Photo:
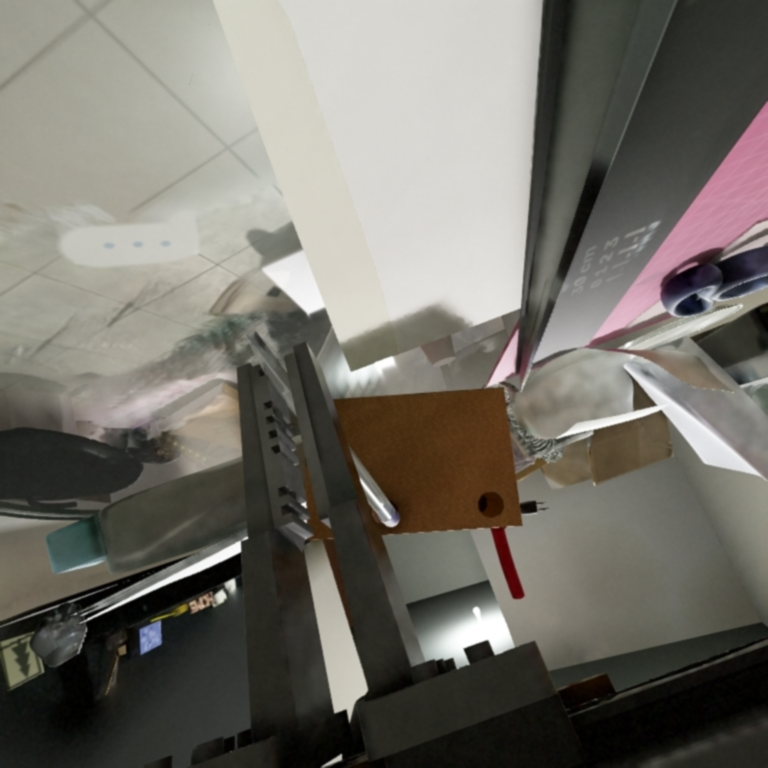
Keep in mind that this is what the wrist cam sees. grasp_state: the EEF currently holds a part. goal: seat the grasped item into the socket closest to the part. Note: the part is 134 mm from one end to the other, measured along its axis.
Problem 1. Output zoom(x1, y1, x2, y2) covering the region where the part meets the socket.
zoom(340, 490, 440, 590)
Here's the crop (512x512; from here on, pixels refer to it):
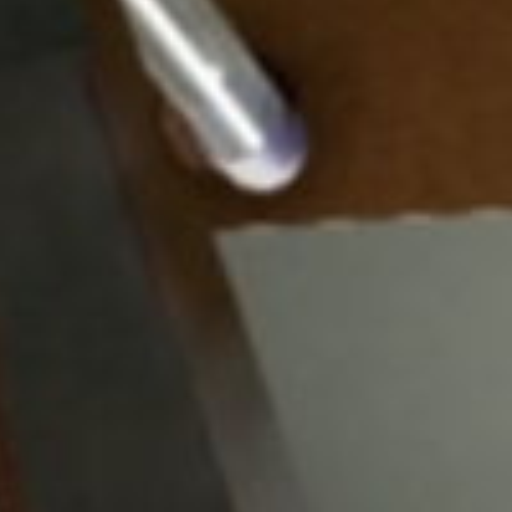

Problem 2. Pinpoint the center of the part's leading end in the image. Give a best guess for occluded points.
[265, 146]

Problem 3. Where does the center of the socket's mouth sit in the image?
[230, 112]

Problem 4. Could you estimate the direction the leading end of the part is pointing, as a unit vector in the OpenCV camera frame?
[0.26, 0.55, 0.79]

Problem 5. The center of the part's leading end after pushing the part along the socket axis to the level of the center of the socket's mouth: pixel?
[265, 145]

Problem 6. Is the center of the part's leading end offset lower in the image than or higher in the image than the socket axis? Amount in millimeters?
2.9 mm lower

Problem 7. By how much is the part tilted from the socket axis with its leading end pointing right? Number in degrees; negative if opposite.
+13.2

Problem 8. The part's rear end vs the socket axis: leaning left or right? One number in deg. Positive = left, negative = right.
+13.2

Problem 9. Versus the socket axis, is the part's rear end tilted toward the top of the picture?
Yes

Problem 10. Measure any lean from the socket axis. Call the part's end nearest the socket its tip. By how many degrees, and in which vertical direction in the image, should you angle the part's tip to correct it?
20.2° up
